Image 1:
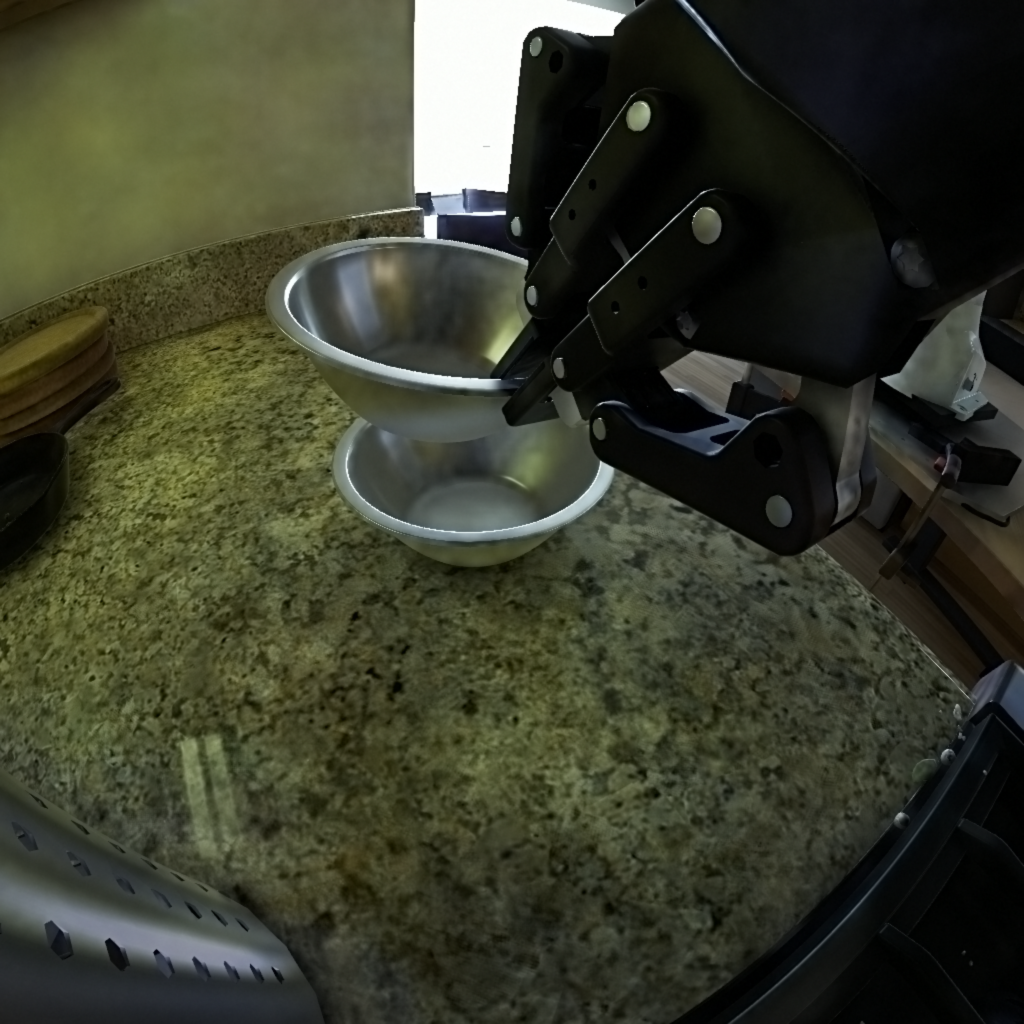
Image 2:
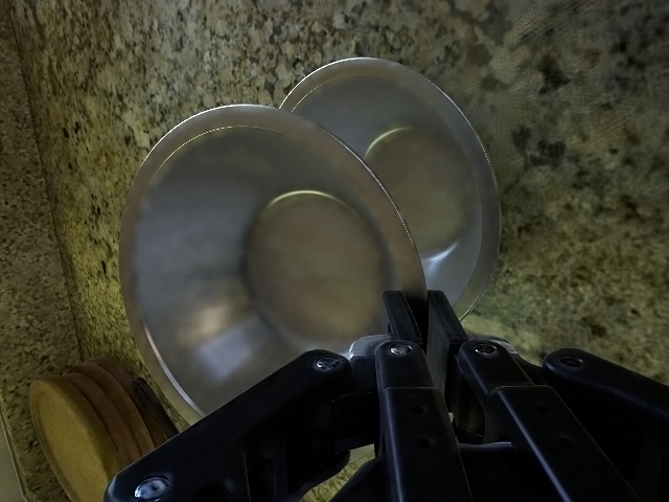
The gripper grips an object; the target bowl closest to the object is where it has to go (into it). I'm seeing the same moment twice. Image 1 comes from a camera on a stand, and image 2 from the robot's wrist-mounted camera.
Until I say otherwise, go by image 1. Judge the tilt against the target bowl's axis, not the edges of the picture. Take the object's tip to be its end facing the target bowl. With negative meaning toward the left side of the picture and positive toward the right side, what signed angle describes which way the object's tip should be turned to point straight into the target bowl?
+10.6°
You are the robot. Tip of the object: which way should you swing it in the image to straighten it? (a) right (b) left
a
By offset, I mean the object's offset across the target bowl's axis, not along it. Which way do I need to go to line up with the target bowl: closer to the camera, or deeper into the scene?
Deeper into the scene.
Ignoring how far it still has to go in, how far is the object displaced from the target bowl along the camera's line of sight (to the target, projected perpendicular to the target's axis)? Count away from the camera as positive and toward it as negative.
-7.1 mm
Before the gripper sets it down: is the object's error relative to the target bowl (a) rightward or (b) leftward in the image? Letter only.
b
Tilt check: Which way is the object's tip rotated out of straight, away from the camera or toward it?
The tip is rotated 7.1° away from the camera.
